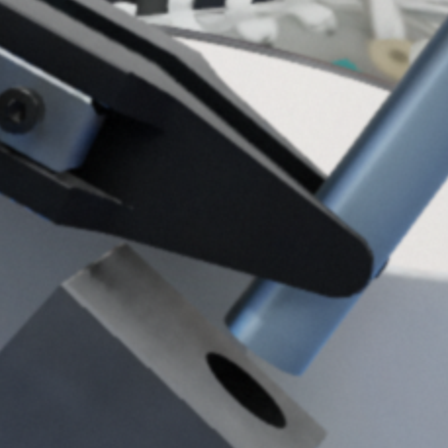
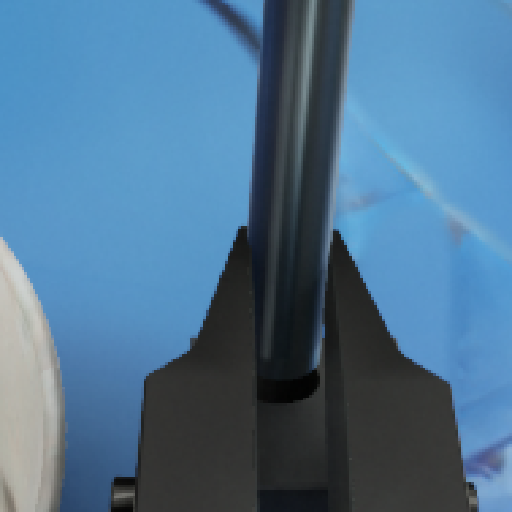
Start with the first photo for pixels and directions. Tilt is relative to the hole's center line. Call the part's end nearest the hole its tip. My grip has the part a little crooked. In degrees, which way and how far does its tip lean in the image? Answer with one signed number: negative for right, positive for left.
-6°

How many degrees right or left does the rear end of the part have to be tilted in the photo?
6° right.

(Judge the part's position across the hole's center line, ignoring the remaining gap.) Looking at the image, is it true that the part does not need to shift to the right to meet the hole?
No

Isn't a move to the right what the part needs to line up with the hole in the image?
Yes
